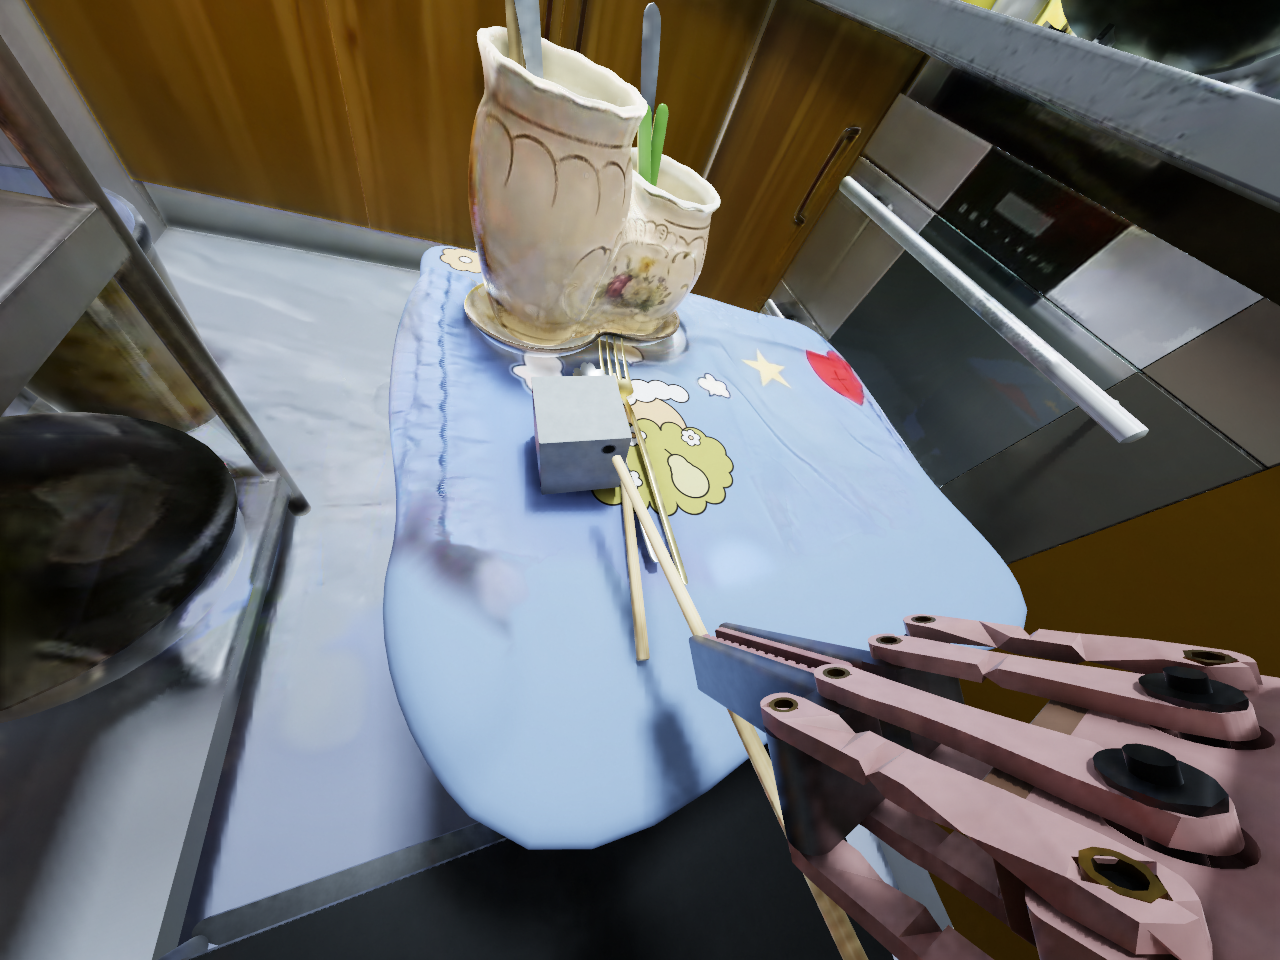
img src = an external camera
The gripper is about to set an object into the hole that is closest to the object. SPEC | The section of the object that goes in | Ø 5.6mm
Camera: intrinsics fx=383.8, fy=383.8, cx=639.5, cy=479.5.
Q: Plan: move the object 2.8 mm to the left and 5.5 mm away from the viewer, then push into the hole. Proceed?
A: No. Swing the object's tail end 10 degrees to the left, pivoting on its leading end. Then make that move, and guide it straight in.
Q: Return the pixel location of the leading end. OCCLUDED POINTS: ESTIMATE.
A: (615, 457)
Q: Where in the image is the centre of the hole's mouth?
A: (608, 449)
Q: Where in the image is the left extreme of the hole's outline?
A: (602, 450)
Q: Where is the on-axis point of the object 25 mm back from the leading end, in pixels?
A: (633, 494)
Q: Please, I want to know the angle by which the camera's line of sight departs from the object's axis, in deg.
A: 57
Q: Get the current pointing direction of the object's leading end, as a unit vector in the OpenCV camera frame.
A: [-0.39, -0.78, 0.48]
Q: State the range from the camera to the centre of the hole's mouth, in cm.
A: 21.7 cm
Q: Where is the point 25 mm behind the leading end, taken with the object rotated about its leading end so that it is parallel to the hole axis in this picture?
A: (625, 497)
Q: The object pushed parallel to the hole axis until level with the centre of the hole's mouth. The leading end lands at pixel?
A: (612, 442)
